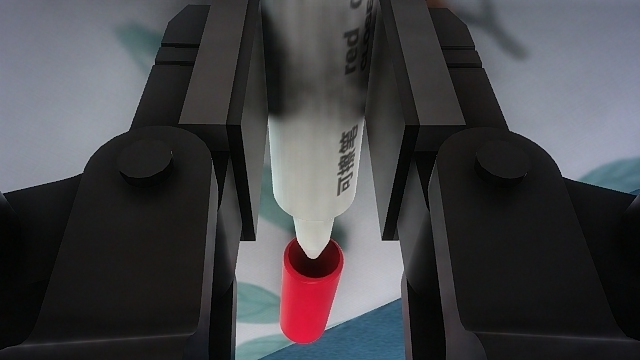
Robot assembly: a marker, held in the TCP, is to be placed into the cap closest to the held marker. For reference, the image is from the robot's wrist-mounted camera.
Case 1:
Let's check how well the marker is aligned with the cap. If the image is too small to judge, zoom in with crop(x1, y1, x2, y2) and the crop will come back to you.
crop(240, 190, 390, 340)
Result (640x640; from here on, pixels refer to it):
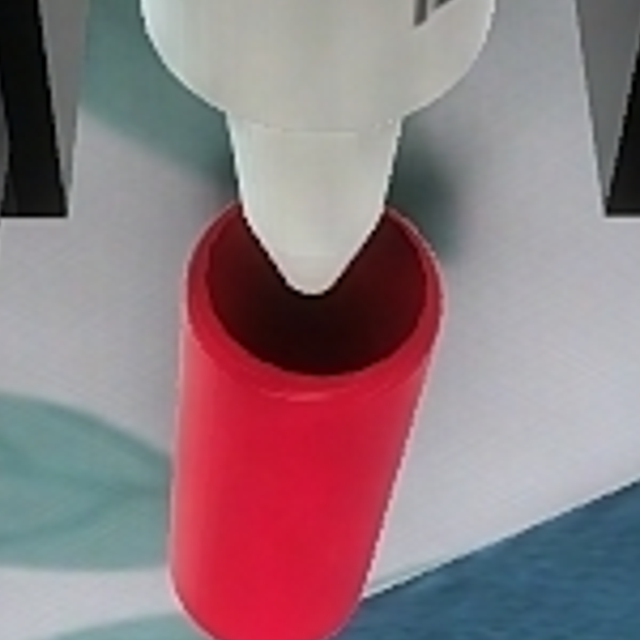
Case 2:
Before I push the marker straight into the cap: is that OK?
Not yet. Swing the marker's tail end 4° right and 2° farther from the camera, pivoting on its leading end. Then push it straight in.
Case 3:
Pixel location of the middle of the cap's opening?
[316, 279]
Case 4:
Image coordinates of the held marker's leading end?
[311, 273]
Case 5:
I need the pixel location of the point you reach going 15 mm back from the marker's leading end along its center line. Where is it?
[314, 124]
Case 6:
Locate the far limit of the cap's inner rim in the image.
[331, 190]
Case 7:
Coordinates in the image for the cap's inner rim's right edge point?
[426, 298]
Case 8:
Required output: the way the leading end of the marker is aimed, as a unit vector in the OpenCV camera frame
[-0.02, 0.65, 0.76]
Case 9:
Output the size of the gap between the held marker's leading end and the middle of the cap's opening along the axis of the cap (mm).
0.7
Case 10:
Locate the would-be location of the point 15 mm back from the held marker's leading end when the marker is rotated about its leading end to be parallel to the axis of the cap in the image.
[337, 119]
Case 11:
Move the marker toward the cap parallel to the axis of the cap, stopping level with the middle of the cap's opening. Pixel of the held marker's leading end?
[310, 280]
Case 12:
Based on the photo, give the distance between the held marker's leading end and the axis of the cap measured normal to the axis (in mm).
0.4
